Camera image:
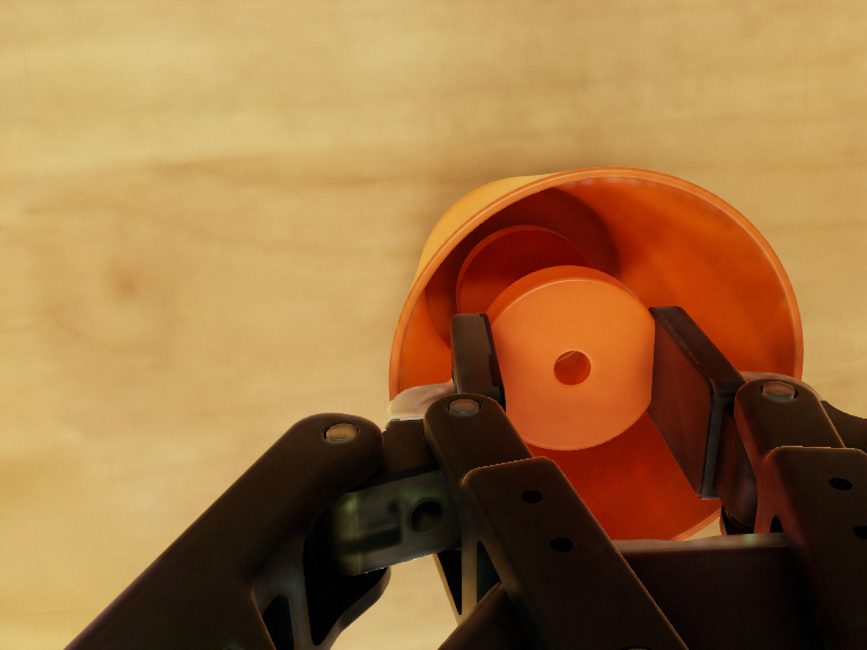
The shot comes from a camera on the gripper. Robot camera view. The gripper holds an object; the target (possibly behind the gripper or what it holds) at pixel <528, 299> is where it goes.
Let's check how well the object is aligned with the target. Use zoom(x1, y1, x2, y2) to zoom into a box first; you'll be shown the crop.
zoom(370, 130, 690, 450)
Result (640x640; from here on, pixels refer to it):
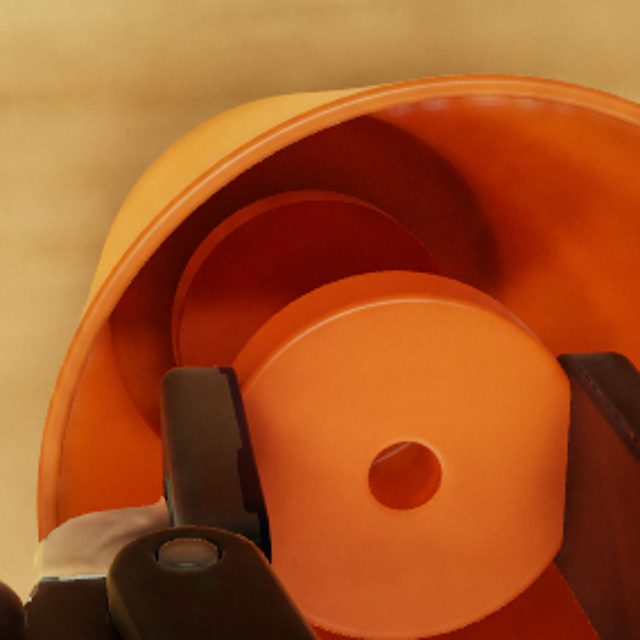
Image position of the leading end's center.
[385, 440]
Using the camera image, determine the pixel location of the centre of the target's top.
[317, 339]
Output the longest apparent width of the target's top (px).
283
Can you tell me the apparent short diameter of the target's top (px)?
266
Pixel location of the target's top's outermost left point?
[176, 342]
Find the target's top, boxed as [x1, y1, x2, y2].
[178, 203, 455, 472]
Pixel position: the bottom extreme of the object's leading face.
[376, 600]
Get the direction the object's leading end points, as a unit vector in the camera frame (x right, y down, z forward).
[-0.04, -0.32, 0.95]
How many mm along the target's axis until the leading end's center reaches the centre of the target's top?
47 mm
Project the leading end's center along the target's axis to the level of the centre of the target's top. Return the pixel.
[306, 332]
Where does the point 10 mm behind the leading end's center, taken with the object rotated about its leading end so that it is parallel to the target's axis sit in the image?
[407, 470]
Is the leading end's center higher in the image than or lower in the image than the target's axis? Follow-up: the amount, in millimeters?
1 mm higher
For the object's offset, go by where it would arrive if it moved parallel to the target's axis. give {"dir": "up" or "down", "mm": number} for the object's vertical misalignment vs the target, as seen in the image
{"dir": "up", "mm": 1}
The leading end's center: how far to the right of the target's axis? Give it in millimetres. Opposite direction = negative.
-1
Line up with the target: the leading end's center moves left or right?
right
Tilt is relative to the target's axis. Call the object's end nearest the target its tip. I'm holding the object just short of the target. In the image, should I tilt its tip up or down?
Down
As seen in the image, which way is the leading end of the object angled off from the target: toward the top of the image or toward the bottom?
top
